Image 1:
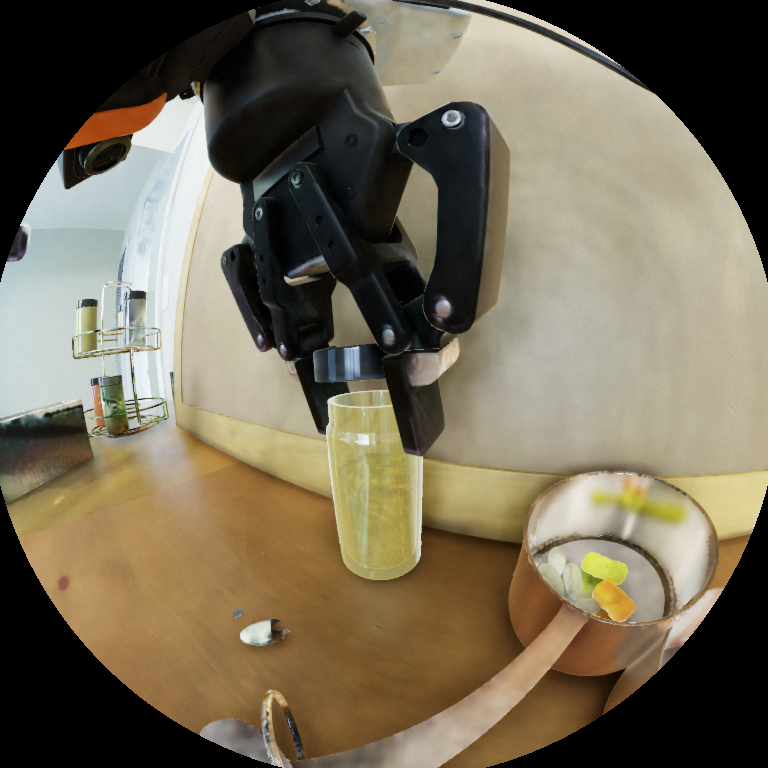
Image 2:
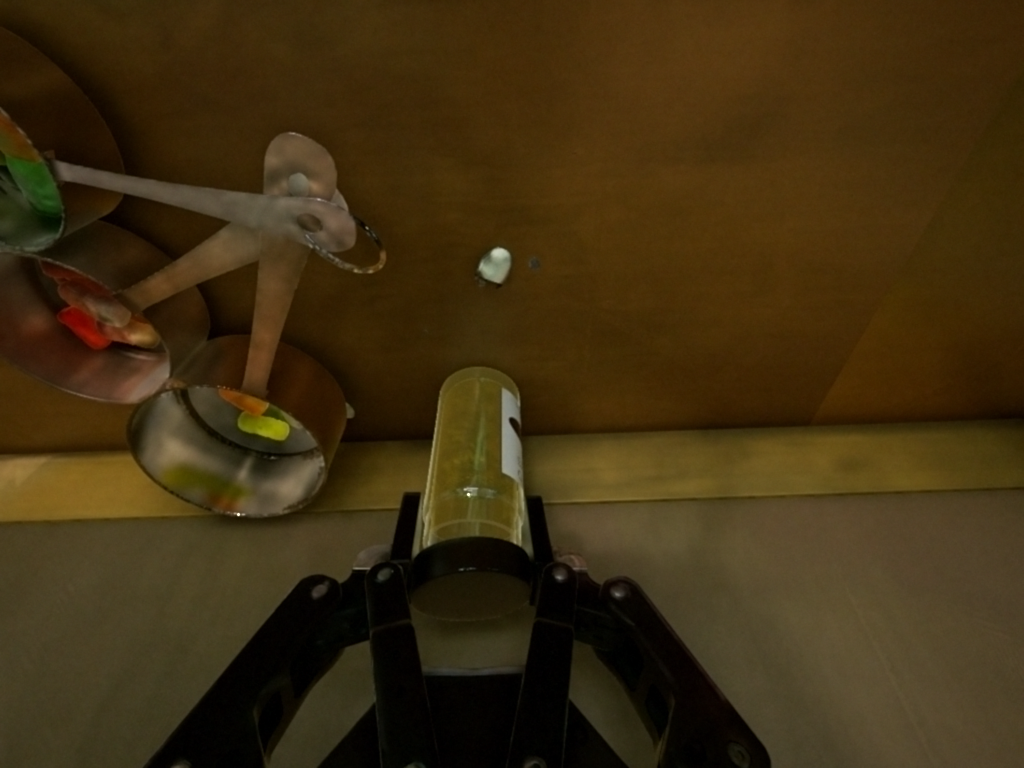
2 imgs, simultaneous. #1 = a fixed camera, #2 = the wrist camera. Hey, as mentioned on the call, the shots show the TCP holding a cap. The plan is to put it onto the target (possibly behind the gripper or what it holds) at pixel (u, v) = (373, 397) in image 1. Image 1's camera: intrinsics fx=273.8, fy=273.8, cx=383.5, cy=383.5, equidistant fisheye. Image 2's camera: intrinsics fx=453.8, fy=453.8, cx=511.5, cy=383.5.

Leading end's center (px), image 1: (368, 376)
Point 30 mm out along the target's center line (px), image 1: (370, 326)
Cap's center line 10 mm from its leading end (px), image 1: (367, 352)
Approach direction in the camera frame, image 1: [0.04, 0.99, 0.14]
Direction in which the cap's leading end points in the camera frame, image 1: [0.07, 0.99, 0.08]
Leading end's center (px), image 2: (471, 565)
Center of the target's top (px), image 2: (472, 545)
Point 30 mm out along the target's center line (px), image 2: (468, 626)
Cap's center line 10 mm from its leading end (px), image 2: (471, 592)
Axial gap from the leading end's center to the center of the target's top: 9.2 mm
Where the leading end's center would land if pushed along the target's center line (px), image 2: (472, 542)
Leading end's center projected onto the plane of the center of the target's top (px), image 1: (369, 398)

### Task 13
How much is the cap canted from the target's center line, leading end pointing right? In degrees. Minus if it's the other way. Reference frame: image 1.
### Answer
2

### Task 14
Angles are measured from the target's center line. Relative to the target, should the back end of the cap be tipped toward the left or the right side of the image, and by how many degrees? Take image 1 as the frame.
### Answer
Toward the right side, 2 degrees

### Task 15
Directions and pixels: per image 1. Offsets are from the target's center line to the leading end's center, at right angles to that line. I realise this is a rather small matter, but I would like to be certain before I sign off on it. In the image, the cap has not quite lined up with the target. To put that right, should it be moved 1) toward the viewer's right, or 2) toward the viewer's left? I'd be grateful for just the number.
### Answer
1

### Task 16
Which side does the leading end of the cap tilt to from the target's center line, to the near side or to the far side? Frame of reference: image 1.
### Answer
Near side

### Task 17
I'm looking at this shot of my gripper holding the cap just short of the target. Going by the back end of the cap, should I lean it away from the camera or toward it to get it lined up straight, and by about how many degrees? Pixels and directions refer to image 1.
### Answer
Toward the camera, 3°

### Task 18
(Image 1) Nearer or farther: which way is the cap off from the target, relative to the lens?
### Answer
Nearer

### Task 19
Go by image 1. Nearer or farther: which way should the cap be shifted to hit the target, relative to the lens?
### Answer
Farther

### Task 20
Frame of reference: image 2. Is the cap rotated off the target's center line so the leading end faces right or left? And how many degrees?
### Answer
Left, 4°

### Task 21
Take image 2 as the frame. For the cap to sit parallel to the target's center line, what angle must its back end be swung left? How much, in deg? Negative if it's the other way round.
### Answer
4
